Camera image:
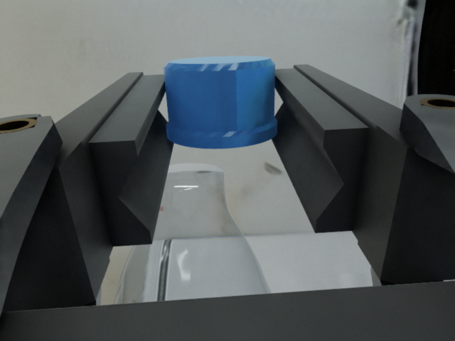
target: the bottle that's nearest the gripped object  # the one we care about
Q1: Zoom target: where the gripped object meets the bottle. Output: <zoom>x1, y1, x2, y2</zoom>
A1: <zoom>120, 10, 380, 270</zoom>
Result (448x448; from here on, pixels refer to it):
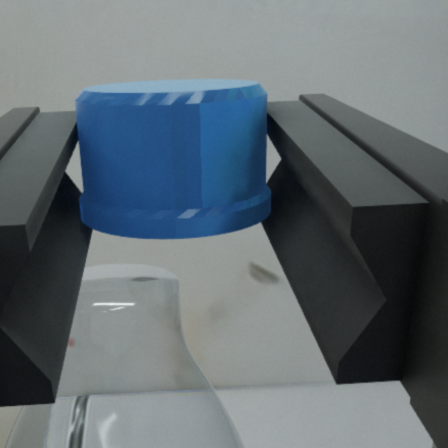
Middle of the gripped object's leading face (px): [175, 210]
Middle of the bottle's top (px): [110, 283]
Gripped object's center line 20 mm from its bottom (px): [170, 90]
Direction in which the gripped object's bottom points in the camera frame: [0.03, 0.93, 0.37]
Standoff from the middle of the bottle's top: 14.9 mm
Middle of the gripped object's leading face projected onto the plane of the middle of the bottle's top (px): [179, 290]

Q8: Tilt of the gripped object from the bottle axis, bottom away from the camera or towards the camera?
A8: Away

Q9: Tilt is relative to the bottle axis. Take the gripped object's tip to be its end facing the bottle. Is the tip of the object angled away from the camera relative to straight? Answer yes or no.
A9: yes

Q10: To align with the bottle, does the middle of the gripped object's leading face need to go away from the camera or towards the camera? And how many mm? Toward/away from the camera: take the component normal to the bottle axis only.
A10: Away, 6.3 mm

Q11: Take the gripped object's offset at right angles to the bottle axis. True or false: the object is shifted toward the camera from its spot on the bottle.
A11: True

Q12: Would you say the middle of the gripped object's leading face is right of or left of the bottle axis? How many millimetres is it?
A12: Right, 12.6 mm
